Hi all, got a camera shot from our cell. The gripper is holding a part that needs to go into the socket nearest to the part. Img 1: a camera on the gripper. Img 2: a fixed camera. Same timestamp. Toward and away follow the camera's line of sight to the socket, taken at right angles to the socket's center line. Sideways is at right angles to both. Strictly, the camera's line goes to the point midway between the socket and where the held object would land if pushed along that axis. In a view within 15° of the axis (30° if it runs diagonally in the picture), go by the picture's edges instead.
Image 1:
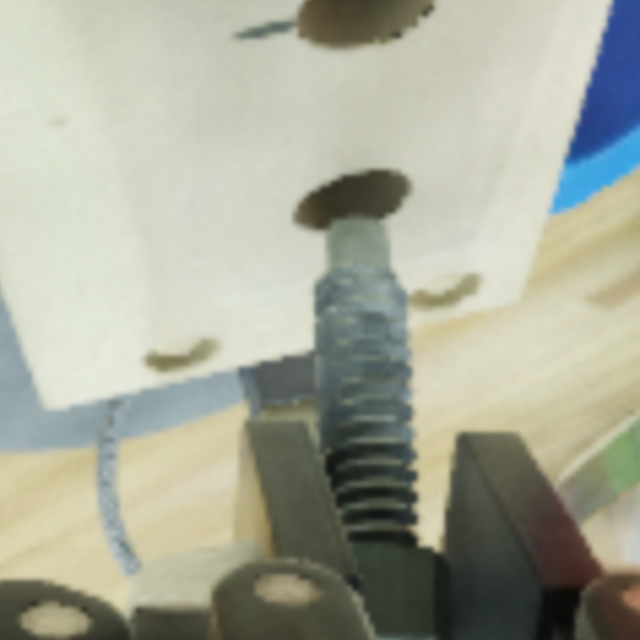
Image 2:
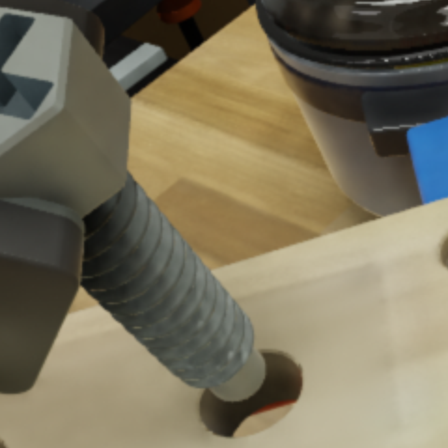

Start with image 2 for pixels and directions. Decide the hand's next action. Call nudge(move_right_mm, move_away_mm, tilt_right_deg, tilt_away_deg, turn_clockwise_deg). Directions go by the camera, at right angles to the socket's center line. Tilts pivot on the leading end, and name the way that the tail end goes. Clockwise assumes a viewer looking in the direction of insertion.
nudge(0.1, 0.5, 8, 11, 0)
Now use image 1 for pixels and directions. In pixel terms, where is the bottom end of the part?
[357, 230]
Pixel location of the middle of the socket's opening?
[353, 202]
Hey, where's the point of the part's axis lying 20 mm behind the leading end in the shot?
[364, 387]
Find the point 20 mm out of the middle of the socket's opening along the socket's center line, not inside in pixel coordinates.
[400, 357]
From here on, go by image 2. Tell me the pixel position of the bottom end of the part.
[239, 376]
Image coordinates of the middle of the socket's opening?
[249, 392]
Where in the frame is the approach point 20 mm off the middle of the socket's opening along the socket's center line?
[184, 278]
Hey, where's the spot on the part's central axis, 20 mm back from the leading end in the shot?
[161, 291]
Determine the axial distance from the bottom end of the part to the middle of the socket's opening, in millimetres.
3.6 mm
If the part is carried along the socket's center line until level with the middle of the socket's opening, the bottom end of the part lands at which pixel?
[250, 394]
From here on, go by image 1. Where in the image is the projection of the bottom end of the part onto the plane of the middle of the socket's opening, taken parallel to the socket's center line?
[348, 203]
